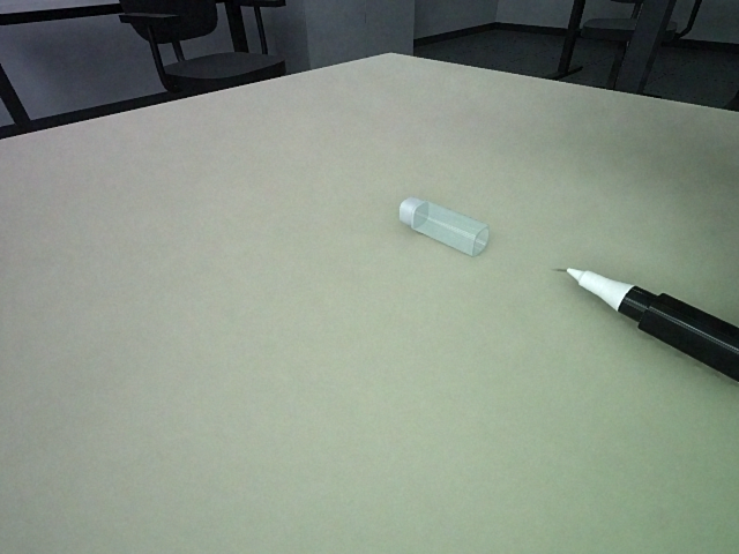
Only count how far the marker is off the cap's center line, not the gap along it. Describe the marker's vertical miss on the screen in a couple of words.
Too far up
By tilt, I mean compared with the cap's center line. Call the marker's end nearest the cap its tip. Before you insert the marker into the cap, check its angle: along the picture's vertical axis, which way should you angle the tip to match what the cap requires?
Down
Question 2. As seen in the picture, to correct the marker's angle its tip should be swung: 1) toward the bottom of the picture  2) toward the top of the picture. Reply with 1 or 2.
1
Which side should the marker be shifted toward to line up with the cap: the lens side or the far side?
the far side
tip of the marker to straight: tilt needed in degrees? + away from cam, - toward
-7.1°
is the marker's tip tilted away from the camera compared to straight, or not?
yes
